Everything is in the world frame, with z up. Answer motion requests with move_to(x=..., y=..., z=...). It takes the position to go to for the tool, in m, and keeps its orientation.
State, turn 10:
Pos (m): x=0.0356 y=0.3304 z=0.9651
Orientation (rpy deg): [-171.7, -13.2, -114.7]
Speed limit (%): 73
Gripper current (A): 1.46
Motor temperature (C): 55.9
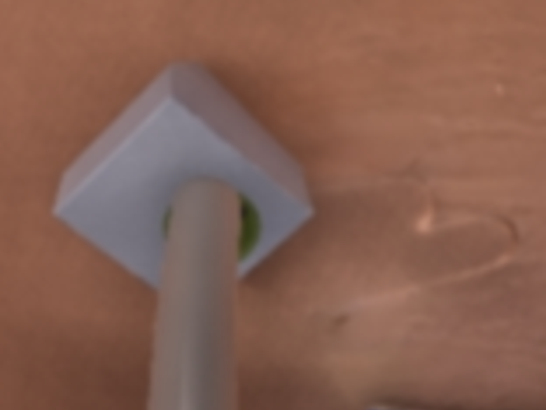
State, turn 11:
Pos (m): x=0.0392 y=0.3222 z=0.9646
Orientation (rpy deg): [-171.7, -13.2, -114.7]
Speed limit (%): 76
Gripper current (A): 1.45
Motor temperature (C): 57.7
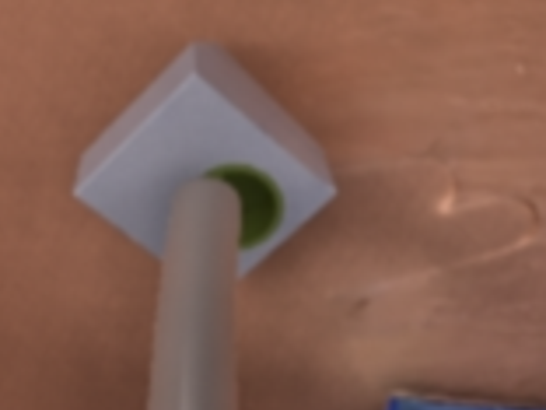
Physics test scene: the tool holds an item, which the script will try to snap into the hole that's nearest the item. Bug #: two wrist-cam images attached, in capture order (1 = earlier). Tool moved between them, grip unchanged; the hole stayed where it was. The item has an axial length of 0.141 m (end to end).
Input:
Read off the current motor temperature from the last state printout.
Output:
57.7 C
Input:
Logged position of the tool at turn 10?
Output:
x=0.0356 y=0.3304 z=0.9651
